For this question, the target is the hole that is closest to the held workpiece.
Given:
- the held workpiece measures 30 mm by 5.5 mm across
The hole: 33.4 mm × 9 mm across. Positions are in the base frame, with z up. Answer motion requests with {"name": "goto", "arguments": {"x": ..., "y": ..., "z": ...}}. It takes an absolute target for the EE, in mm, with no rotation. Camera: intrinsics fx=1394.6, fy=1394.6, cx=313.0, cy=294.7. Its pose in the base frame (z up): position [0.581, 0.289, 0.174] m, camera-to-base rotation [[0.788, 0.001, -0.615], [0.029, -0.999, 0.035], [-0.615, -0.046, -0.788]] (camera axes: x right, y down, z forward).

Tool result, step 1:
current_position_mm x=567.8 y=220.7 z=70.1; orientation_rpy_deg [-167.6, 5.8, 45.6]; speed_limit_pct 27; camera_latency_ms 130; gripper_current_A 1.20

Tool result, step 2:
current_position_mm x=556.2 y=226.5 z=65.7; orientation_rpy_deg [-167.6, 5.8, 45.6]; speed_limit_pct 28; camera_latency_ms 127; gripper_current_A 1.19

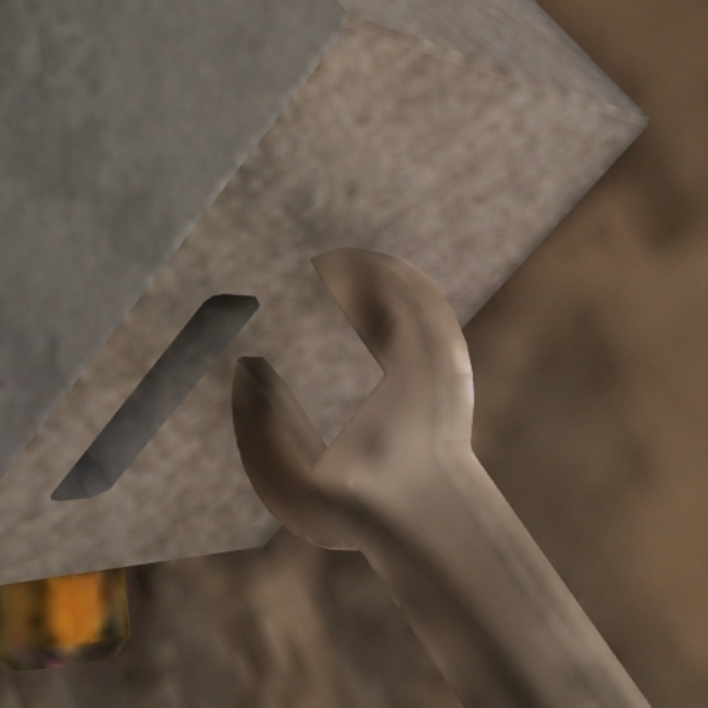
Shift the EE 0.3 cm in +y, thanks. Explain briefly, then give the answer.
Now at x=556.2 y=226.5 z=65.7
Move by x=0.0 y=3.0 z=0.0
x: 556.2 + 0.0 = 556.2
y: 226.5 + 3.0 = 229.5
z: 65.7 + 0.0 = 65.7
So: {"name": "goto", "arguments": {"x": 556.2, "y": 229.5, "z": 65.7}}
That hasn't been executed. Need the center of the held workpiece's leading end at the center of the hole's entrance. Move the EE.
{"name": "goto", "arguments": {"x": 541.4, "y": 216.0, "z": 70.0}}
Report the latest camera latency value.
127 ms
